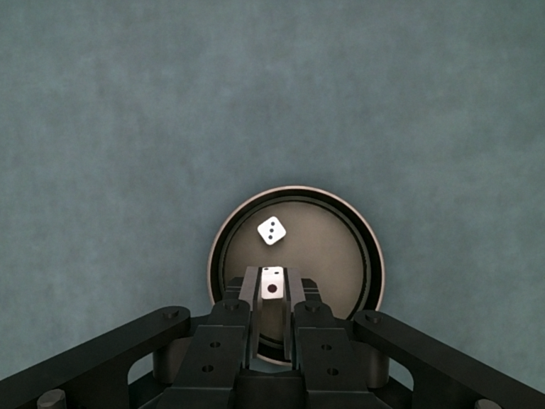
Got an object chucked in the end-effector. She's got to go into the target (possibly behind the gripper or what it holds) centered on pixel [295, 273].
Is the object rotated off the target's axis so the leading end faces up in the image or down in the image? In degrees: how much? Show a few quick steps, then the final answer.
Leading end at (272, 276)
10 mm back along its center line: (272, 287)
If it were straight, that would be at (272, 279)
The difference has a component of 8.3 px down in the image
At about 2.39 px/mm, that's 8.3 / 2.39 = 3.5 mm
Its back end leans asin(3.5 / 10) = 20° that way, so its leading end points up in the image
Final answer: 20° up

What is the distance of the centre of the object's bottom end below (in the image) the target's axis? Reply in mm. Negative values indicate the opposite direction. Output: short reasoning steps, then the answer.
Leading end at (272, 276), target at (295, 273)
Gap along the axis ≈ 3.4 mm
Pushed straight in, it lands at (272, 275)
Its miss has a component of 2.2 px down in the image
Scale that way ≈ 2.19 px/mm
Offset = 2.2 / 2.19 = 1.0 mm
Final answer: 1.0

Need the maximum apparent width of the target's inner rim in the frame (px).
174

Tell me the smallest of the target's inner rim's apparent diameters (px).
170

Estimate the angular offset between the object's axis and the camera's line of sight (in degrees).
26

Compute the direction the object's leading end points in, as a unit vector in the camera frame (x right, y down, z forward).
[0.01, -0.25, 0.97]
